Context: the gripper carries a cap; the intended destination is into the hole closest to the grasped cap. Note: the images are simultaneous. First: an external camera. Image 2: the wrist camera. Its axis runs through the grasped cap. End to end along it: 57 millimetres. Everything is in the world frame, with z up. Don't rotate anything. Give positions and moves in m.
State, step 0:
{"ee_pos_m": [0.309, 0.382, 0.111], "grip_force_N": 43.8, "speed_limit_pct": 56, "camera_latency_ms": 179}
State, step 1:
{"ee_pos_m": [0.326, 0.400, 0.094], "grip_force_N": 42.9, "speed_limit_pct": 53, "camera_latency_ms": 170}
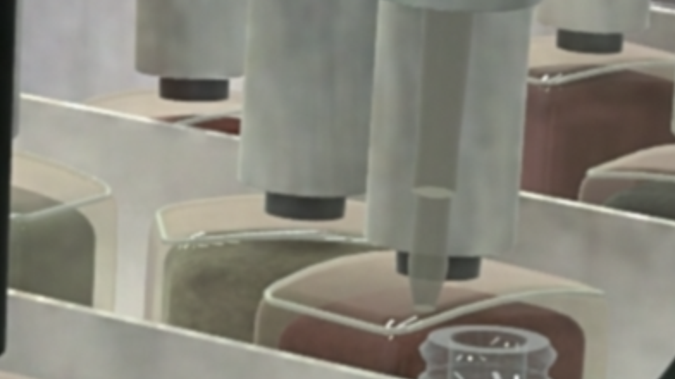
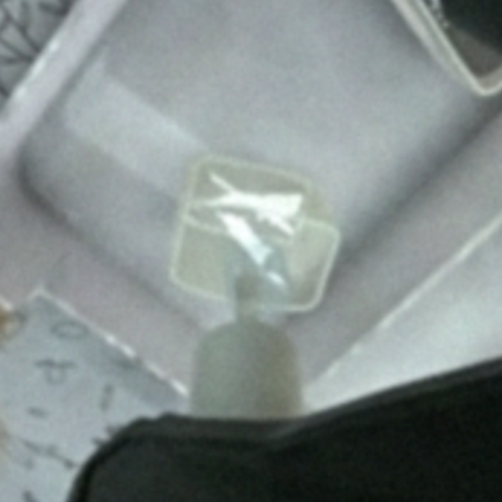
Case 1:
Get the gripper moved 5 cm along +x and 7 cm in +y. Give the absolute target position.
[0.376, 0.470, 0.094]
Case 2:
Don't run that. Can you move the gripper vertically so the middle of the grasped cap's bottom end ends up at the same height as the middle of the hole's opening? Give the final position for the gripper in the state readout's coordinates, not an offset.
[0.326, 0.400, 0.091]
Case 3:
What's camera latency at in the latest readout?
170 ms
